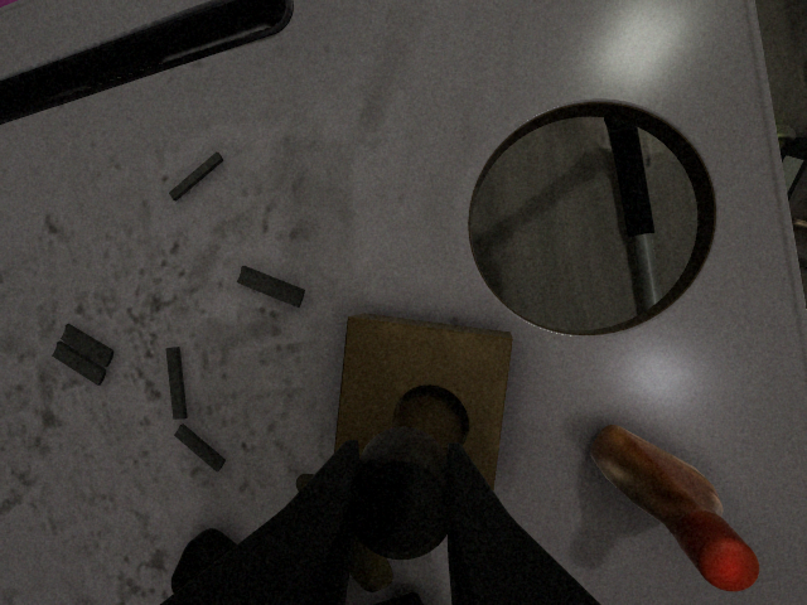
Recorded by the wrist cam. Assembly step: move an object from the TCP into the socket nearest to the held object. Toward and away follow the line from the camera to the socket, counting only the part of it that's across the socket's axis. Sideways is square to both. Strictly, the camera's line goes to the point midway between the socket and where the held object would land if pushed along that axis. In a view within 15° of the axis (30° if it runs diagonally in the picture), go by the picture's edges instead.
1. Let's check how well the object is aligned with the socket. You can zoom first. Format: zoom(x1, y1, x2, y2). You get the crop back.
zoom(300, 360, 520, 580)
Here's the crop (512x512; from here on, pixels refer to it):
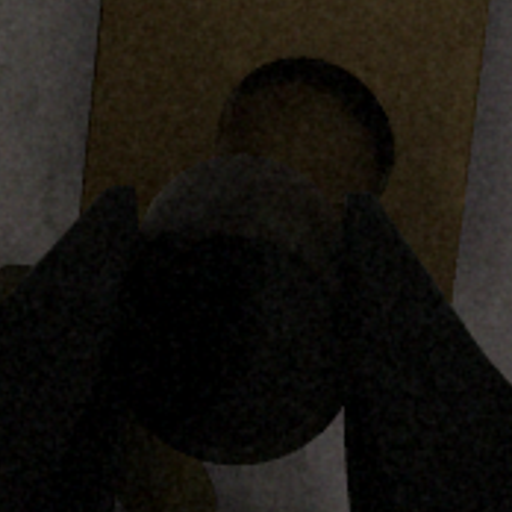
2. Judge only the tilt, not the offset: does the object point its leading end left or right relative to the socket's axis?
left
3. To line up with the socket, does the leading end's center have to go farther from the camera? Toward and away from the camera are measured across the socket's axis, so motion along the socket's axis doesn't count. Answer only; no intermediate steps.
no
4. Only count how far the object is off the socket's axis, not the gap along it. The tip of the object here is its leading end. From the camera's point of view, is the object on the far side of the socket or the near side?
The far side
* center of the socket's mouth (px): [303, 146]
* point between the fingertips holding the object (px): [240, 233]
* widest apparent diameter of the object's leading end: 212 px
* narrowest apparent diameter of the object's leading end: 206 px
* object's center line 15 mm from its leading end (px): [235, 321]
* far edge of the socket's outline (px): [266, 223]
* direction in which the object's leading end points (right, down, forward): [0.04, -0.02, 1.00]
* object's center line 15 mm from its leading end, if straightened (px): [210, 322]
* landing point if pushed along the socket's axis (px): [287, 162]
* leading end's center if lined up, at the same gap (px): [261, 236]
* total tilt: 10 deg
